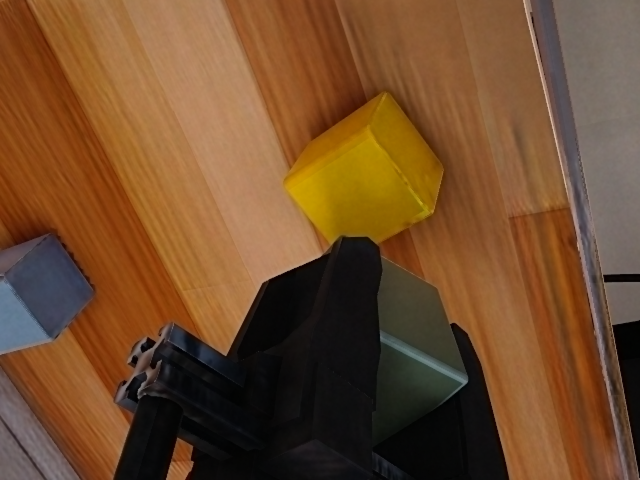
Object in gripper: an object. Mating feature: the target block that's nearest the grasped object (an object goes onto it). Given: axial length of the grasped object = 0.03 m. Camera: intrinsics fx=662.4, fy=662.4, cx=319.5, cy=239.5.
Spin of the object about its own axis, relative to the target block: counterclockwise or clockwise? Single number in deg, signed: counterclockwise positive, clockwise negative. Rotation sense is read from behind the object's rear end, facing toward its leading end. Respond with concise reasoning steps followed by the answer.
Across its leading end, its midline runs from [316, 338] to [392, 258]
Matched to the target block, that would run from [305, 331] to [402, 266]
So it's rolled about 14° counterclockwise
=> 14
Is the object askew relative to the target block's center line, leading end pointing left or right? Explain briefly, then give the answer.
Leading end at [352, 300]
10 mm back along its center line: [357, 329]
If it were straight, that would be at [342, 326]
The difference has a component of 14.3 px right
At about 4.45 px/mm, that's 14.3 / 4.45 = 3.2 mm
Its rear end leans asin(3.2 / 10) = 19° that way, so its leading end points left
=> left
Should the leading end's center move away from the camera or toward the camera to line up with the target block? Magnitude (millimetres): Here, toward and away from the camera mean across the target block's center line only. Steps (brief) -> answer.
Leading end at [352, 300], target block at [355, 200]
Gap along the axis ≈ 24.8 mm
Pushed straight on, it lands at [372, 246]
Its miss has a component of 35.5 px away from the camera
Scale that way ≈ 3.21 px/mm
Offset = 35.5 / 3.21 = 11.1 mm
=> toward, 11.1 mm
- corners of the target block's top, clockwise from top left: [280, 186], [367, 128], [433, 215], [344, 263]
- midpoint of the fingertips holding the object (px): [373, 307]
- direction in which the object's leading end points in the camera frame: [-0.07, -0.57, 0.82]
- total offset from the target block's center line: 14.1 mm
